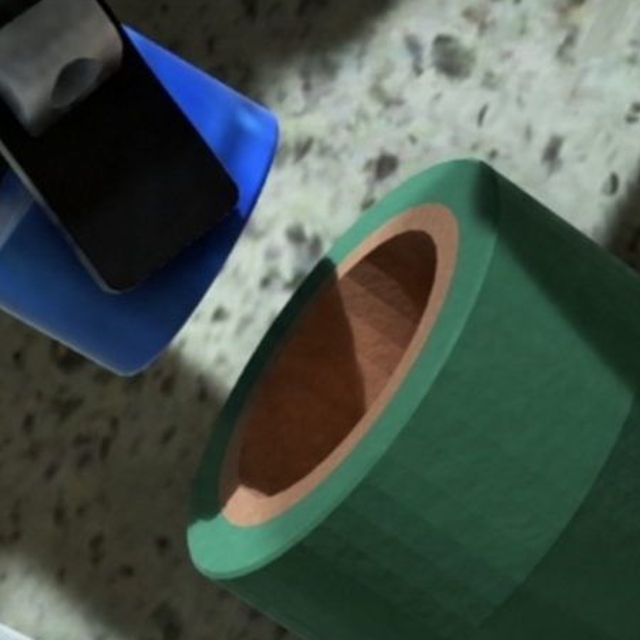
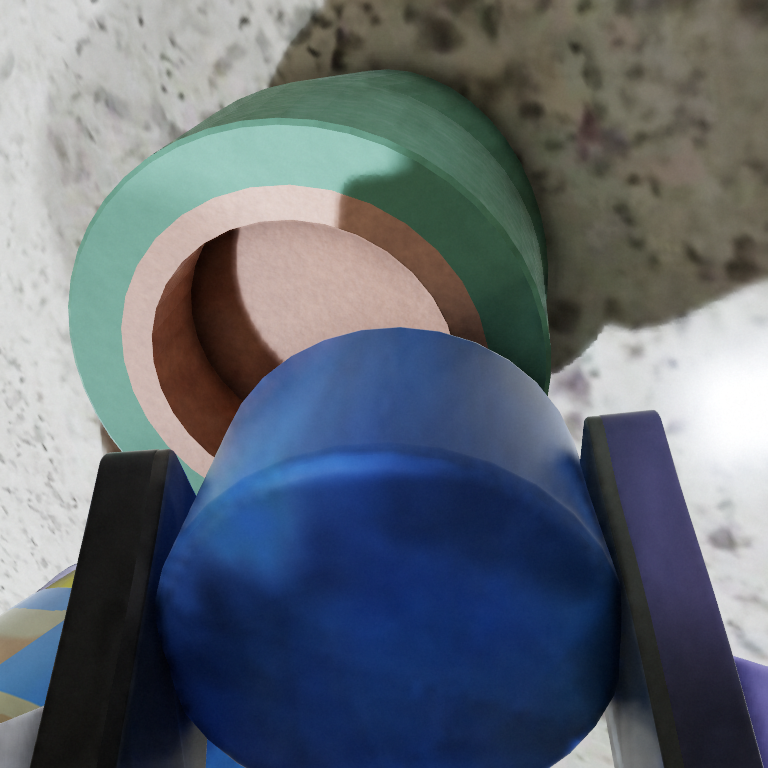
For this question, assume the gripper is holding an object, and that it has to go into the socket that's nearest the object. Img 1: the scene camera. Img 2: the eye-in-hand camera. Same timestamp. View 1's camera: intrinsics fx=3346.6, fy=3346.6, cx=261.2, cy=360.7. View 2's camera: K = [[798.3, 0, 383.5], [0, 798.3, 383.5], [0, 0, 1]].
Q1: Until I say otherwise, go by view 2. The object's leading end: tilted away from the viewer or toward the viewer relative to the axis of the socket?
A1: away
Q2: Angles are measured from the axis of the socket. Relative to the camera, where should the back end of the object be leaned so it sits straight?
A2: Away from the camera
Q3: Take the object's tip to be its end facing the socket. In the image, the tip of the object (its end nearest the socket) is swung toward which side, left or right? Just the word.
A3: left
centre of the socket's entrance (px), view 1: (335, 362)
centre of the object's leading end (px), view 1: (203, 247)
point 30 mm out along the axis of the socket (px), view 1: (159, 242)
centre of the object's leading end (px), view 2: (398, 489)
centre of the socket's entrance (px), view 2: (302, 370)
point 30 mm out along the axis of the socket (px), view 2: (239, 507)
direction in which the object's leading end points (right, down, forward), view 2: [0.05, -0.44, 0.90]
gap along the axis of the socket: 20 mm
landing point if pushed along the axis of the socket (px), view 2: (415, 401)
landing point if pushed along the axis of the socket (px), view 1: (316, 325)
